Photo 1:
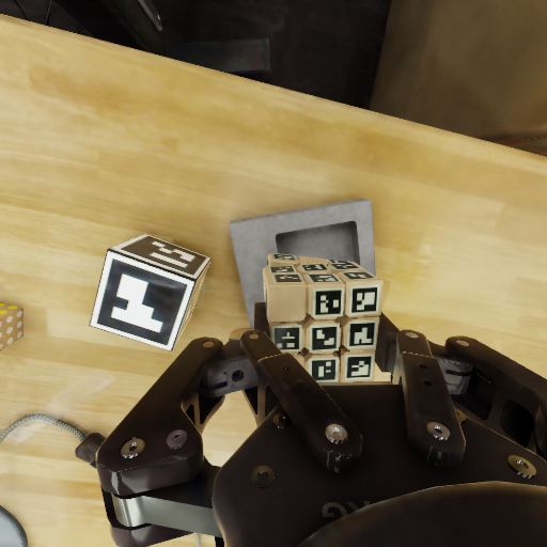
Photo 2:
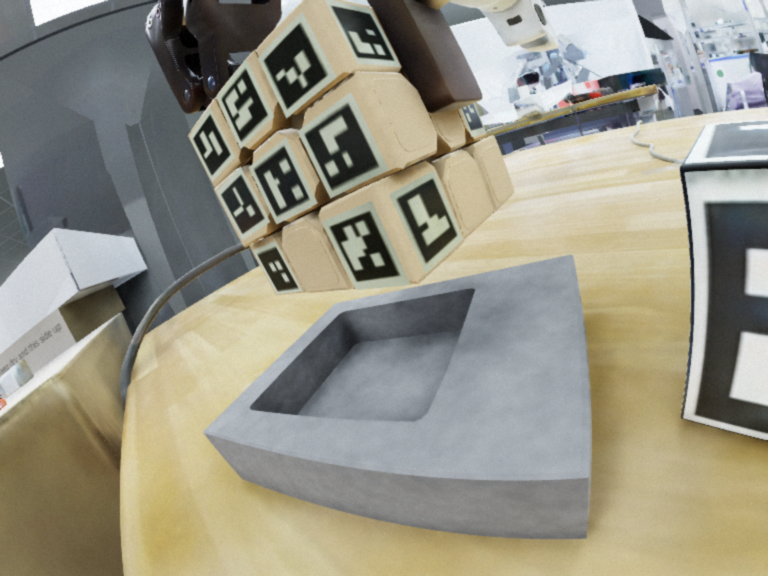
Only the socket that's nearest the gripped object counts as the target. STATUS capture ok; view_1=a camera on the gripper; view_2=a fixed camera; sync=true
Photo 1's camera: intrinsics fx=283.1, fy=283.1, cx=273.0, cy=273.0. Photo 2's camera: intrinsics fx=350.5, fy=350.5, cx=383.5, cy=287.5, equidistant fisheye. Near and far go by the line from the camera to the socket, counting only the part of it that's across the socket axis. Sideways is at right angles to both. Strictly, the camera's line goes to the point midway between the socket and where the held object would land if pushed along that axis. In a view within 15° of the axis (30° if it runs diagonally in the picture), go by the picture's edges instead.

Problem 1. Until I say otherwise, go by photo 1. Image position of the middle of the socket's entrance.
(320, 266)

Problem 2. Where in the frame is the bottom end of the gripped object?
(305, 296)

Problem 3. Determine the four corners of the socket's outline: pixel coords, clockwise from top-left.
(274, 234), (357, 220), (362, 296), (286, 308)

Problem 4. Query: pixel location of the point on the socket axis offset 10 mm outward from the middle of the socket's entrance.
(323, 270)

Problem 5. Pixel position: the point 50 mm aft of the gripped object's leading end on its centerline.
(319, 331)

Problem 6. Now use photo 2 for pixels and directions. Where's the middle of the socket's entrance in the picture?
(367, 347)

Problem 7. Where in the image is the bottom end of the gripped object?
(397, 243)

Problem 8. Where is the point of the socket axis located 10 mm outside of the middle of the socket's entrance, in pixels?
(353, 320)

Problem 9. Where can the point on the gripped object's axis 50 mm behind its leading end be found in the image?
(325, 81)

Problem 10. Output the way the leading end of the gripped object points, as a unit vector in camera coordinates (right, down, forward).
[0.39, 0.87, 0.31]

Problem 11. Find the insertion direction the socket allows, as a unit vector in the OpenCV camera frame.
[0.38, 0.87, 0.30]

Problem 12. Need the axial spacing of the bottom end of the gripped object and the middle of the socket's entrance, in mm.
25.7 mm

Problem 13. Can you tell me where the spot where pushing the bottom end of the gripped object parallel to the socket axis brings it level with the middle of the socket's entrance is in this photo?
(428, 321)

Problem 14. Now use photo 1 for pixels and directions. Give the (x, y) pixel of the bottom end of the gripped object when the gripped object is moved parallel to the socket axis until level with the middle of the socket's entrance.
(300, 284)

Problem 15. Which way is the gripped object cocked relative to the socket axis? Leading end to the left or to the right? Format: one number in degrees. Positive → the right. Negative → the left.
-0.7

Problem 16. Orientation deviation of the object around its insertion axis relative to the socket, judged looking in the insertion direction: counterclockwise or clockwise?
clockwise

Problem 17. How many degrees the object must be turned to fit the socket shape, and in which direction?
15.5° counterclockwise

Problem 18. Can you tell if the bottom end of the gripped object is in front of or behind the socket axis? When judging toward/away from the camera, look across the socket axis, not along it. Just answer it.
Behind
